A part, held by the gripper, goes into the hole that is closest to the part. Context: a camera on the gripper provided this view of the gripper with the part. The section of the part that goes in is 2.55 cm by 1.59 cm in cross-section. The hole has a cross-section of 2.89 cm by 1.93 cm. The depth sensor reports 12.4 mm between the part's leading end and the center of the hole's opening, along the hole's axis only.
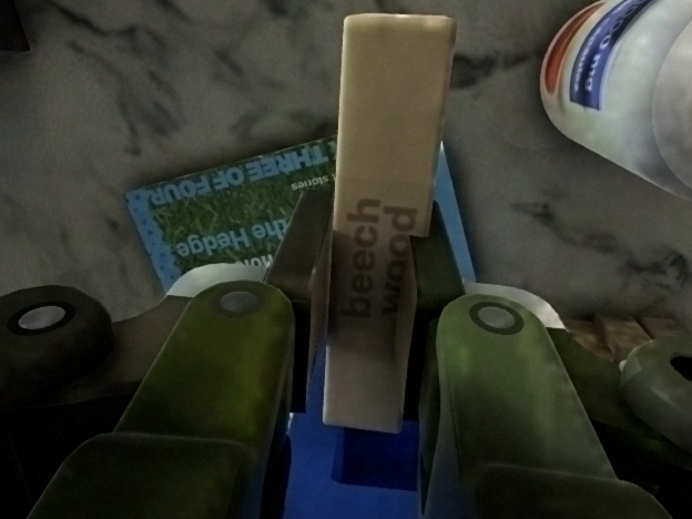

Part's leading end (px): [367, 385]
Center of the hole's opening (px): [381, 433]
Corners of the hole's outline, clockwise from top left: [345, 387], [422, 394], [428, 493], [329, 482]
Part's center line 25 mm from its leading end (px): [373, 284]
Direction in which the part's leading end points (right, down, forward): [-0.03, 0.92, 0.38]
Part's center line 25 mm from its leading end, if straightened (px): [372, 279]
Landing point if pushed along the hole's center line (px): [365, 432]
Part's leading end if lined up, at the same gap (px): [384, 386]
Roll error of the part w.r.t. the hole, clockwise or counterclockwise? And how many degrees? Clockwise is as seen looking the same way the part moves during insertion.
2° clockwise
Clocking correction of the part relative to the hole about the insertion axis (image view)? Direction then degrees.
CCW 2 deg
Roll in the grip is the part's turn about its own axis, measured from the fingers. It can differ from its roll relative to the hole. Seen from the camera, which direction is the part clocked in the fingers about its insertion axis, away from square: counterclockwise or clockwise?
clockwise
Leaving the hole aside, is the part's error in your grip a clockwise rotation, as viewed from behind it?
Yes
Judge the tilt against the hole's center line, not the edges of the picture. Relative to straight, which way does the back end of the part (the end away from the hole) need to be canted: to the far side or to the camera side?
Far side
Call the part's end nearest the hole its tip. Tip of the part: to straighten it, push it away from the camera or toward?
Toward
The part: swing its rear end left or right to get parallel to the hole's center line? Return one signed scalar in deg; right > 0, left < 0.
-1
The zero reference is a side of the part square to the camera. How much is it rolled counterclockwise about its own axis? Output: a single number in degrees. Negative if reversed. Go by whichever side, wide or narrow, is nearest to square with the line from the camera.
-3
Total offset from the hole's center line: 4 mm
